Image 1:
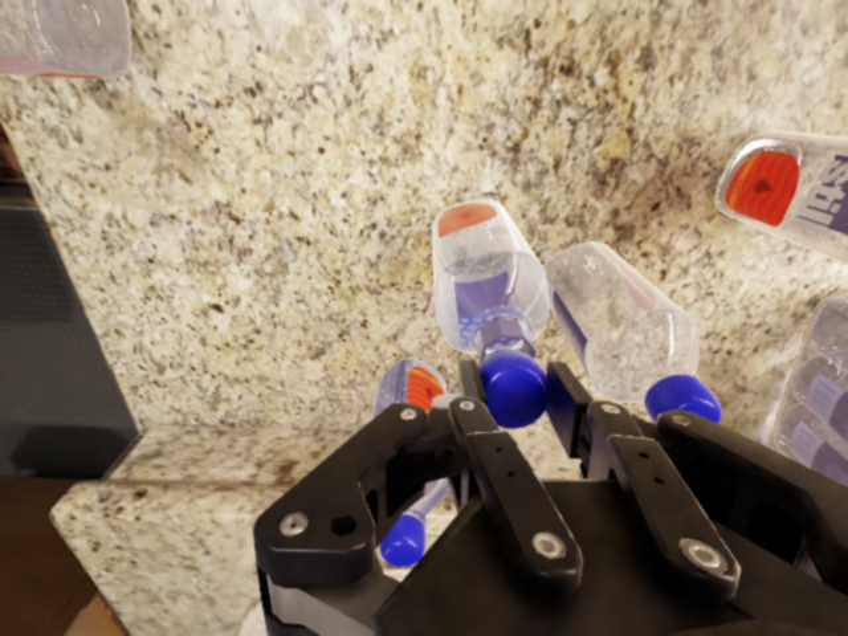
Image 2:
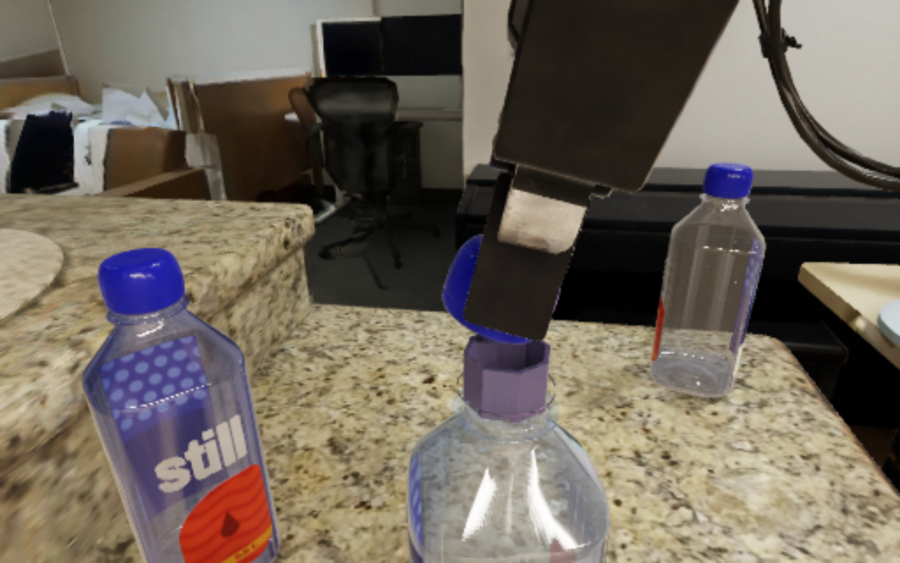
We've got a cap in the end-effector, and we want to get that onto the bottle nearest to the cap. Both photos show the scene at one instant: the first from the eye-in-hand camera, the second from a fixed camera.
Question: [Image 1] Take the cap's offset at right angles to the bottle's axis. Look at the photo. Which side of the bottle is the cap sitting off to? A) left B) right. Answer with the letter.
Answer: A
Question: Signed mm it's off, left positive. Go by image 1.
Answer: 3.6 mm
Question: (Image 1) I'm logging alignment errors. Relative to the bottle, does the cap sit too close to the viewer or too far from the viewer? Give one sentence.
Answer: It sits too far from the viewer.
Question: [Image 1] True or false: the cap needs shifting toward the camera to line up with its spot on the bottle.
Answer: True
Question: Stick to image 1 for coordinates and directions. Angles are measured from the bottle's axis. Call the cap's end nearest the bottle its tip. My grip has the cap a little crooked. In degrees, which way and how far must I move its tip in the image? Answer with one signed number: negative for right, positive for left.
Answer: -5.0°
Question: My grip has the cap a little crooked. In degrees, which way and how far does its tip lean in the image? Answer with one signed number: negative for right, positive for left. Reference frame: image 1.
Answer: 5.0°
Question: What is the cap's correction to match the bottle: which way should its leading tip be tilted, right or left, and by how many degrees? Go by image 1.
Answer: Right, 5.0 degrees
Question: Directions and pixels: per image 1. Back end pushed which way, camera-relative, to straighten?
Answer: Away from the camera.
